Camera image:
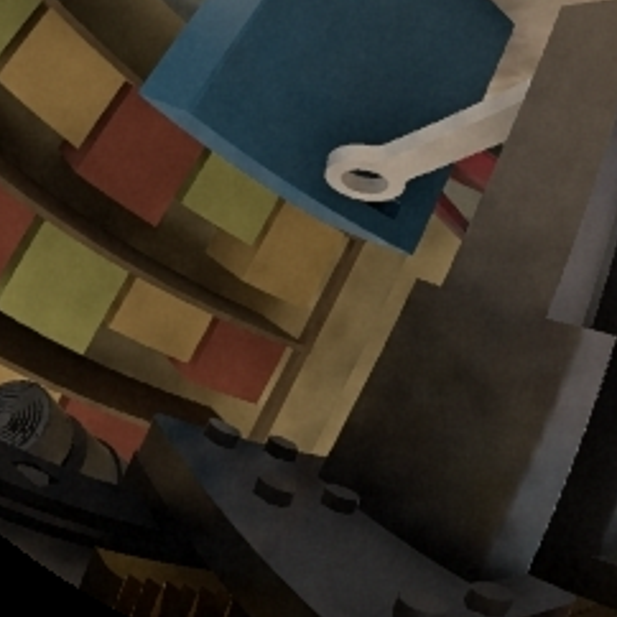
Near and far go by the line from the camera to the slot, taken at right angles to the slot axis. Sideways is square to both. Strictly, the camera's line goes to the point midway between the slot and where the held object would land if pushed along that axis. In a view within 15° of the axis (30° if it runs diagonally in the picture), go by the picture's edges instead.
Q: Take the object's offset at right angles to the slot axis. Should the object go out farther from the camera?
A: Yes

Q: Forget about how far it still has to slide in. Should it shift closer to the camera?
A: No

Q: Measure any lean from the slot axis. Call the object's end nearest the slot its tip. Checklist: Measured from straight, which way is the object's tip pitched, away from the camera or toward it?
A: The tip is pitched 5° toward the camera.

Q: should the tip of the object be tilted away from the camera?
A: yes

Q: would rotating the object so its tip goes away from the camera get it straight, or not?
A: yes

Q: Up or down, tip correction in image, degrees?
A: Up 26°

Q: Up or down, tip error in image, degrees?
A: Down 26°
